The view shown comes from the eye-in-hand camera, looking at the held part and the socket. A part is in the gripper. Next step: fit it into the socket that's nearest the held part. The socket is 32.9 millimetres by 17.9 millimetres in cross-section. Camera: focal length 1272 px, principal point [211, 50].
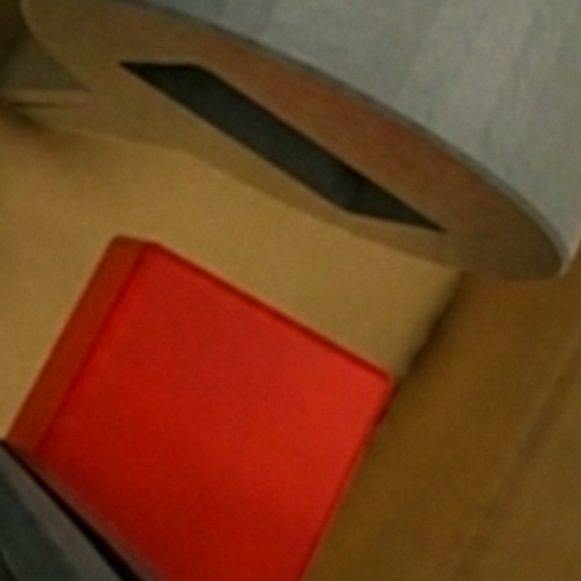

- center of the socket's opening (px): [281, 147]
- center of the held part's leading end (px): [253, 301]
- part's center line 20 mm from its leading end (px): [159, 488]
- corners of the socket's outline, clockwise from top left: [112, 61], [200, 64], [452, 234], [345, 213]
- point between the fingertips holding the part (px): [174, 481]
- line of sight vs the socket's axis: 78 degrees
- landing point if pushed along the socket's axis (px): [313, 177]

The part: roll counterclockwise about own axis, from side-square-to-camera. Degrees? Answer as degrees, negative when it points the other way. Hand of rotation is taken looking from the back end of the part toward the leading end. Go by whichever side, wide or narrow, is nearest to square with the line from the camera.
-21

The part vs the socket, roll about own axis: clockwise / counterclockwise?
counterclockwise

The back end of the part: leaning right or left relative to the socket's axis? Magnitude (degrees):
left, 1 degree

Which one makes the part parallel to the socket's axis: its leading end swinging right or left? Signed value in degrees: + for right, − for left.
-1

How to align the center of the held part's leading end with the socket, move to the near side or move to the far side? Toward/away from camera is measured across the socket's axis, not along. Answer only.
near side

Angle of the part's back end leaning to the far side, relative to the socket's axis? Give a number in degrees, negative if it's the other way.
+1

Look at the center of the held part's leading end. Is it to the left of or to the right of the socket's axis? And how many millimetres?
right, 4.2 mm

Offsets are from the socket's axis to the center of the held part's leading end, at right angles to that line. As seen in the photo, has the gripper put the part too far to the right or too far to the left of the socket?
It has put it too far to the right.

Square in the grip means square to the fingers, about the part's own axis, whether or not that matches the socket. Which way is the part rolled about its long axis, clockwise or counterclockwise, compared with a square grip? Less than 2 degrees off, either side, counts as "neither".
counterclockwise
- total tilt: 1 degree
